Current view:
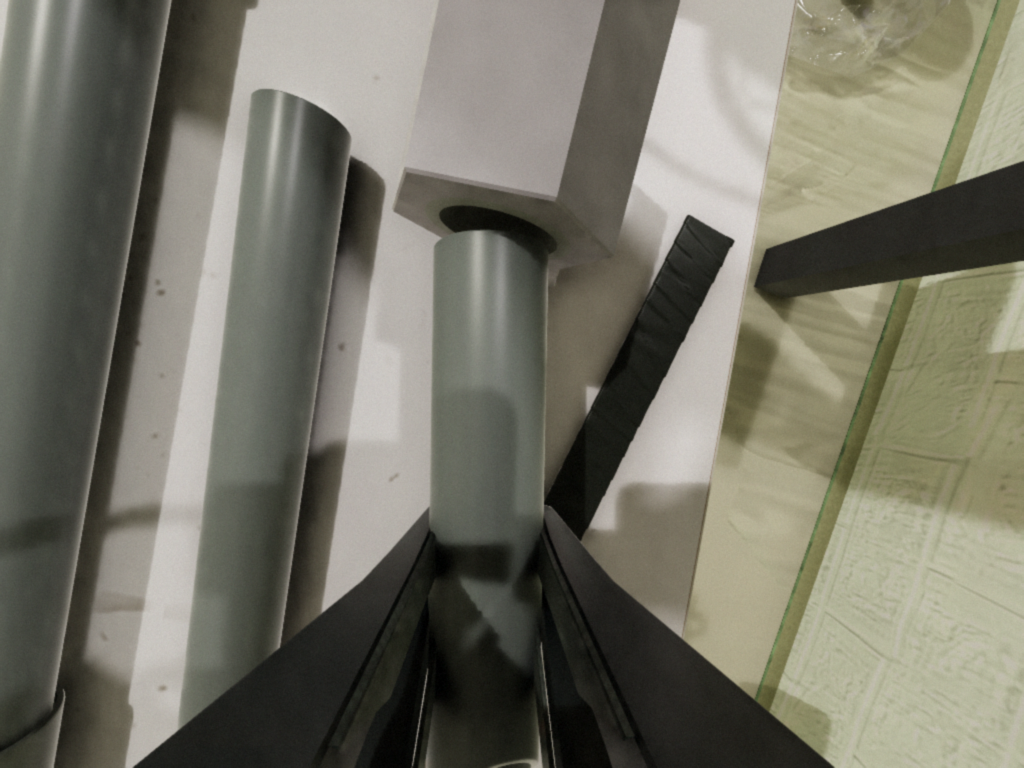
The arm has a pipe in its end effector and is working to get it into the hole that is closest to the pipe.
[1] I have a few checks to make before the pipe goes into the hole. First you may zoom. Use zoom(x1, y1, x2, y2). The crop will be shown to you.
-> zoom(160, 110, 710, 660)
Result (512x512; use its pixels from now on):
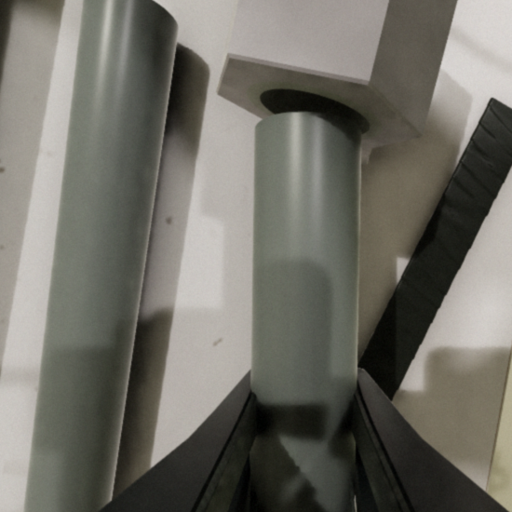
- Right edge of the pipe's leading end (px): (360, 136)

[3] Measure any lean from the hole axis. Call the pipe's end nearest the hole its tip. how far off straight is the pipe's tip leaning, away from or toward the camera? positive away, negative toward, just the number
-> +6°

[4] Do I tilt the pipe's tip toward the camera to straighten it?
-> Yes.

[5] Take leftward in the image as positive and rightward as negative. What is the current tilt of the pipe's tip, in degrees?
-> 12°
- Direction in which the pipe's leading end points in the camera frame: [0.02, -1.00, -0.01]
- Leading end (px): (308, 132)
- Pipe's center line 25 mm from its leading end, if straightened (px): (286, 230)
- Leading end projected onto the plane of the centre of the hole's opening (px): (312, 114)

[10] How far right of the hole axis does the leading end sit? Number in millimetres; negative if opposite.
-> -0.7

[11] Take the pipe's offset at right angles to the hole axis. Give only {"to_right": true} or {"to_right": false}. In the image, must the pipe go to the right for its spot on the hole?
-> {"to_right": true}
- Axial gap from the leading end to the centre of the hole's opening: 4.5 mm
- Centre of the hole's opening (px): (315, 115)
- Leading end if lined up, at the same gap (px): (311, 133)
